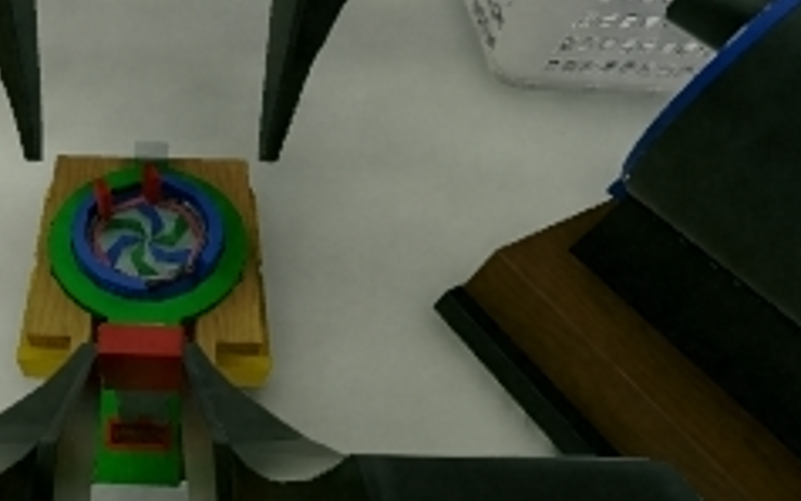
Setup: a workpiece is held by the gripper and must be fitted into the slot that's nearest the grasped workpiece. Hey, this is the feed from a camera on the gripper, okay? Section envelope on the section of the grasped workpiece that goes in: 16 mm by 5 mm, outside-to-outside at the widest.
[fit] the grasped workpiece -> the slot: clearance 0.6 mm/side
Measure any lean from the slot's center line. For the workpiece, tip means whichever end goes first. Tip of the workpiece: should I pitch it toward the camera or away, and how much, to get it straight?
Away, 3°
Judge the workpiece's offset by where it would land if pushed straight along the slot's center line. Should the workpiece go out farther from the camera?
No
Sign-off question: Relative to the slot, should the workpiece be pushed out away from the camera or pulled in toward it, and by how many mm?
In toward the camera, 2.3 mm
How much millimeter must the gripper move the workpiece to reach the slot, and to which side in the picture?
1.9 mm to the left
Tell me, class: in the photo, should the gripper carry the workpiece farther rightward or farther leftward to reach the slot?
It should carry it farther leftward.
